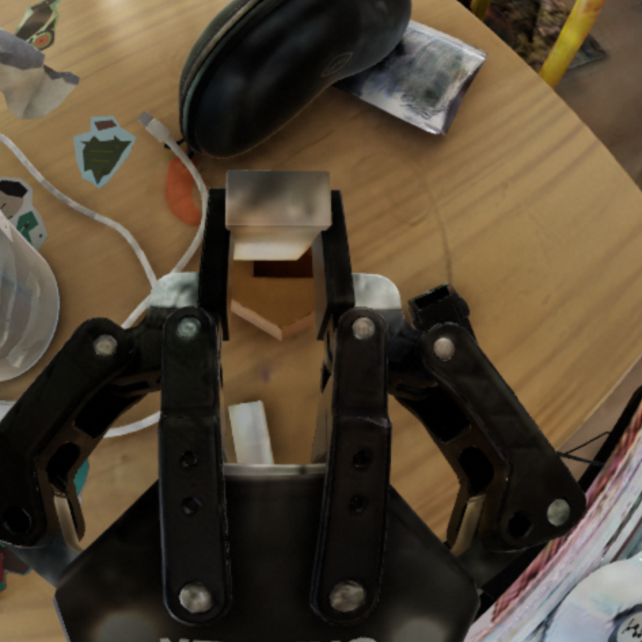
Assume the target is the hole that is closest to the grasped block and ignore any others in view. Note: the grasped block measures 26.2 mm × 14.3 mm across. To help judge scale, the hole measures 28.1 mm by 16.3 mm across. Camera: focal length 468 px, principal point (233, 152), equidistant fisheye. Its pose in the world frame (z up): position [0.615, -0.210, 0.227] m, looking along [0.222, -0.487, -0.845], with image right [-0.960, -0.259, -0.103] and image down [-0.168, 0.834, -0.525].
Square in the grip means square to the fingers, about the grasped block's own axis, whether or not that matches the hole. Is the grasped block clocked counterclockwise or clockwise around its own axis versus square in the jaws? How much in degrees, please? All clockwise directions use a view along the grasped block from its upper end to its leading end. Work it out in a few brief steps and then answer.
Across its leading end, its midline runs from (232, 242) to (297, 242)
Square in the fingers, that would run from (232, 241) to (297, 243)
So it's rolled about 1° counterclockwise
So: Counterclockwise, 1°
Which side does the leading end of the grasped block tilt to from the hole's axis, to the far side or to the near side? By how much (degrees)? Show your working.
If it were straight, the grasped block would be seen about 21° from end-on
It's seen about 9° from end-on
Its upper end leans 21 - 9 = 12° to the near side, so its leading end points to the far side
So: Far side, 12°
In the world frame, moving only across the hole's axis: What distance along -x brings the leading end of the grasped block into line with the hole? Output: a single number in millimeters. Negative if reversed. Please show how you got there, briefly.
Move right ≈ 6.9 mm, along [-0.96, -0.29, 0.00]
Move to the far side ≈ -2.5 mm, along [0.29, -0.96, 0.00]
x: 6.9 × -0.96 + -2.5 × 0.29 = -7.3 mm
So: 7.3
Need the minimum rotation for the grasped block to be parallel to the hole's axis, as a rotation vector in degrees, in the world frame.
[11, 8, 0]
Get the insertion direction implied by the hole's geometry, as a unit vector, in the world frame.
[0.00, 0.00, -1.00]
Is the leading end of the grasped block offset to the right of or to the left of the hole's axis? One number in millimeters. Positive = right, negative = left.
-6.9
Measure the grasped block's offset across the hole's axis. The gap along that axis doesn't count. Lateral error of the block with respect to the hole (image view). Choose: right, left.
Left
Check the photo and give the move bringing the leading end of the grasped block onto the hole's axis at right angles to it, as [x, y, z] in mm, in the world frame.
[-7.3, 0.4, 0.0]
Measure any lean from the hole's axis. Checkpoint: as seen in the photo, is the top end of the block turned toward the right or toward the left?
right
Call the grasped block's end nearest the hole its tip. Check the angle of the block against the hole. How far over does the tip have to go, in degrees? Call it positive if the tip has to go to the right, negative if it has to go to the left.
+4°
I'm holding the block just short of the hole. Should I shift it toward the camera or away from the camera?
I should shift it toward the camera.
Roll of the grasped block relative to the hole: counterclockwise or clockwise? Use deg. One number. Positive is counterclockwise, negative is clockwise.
2
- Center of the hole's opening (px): (283, 259)
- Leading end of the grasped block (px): (265, 242)
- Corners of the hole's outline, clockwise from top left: (251, 241), (315, 242), (315, 278), (249, 277)
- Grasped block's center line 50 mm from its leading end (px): (272, 217)
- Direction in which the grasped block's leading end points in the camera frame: [0.02, 0.34, 0.94]
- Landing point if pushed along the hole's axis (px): (267, 255)
